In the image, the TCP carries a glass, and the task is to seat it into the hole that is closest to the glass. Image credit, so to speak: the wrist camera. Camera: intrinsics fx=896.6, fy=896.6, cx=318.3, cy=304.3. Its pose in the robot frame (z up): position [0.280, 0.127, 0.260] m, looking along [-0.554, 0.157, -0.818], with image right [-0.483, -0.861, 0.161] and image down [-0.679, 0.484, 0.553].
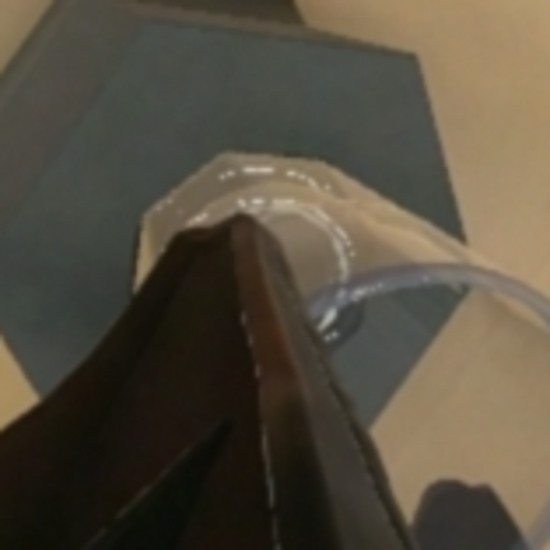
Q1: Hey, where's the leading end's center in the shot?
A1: [251, 263]
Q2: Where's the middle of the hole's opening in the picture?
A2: [258, 281]
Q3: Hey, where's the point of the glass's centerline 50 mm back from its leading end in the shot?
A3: [337, 397]
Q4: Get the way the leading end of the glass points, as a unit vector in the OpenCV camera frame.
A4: [-0.33, -0.45, 0.83]
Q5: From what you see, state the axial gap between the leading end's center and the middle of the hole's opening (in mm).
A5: 7.2 mm
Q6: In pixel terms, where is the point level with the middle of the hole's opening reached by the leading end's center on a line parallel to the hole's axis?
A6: [238, 251]
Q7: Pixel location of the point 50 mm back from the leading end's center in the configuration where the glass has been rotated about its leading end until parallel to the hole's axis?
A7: [373, 368]
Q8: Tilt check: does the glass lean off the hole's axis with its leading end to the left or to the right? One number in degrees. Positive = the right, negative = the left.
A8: +7
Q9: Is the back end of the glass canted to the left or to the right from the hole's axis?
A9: Left
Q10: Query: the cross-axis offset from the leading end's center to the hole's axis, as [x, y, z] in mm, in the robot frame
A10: [-8.5, 0.3, 0.1]
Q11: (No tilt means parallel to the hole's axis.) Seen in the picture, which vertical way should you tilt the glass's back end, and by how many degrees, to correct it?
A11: Up, 4°
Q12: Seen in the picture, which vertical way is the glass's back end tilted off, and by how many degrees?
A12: Down, 4°
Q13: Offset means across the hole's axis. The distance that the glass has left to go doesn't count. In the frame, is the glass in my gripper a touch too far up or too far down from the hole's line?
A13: up
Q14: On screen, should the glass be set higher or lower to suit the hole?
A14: lower
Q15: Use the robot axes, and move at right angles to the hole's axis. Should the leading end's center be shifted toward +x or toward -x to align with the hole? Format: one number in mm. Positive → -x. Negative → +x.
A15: +8.5
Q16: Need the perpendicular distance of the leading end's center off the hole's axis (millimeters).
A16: 8.5 mm
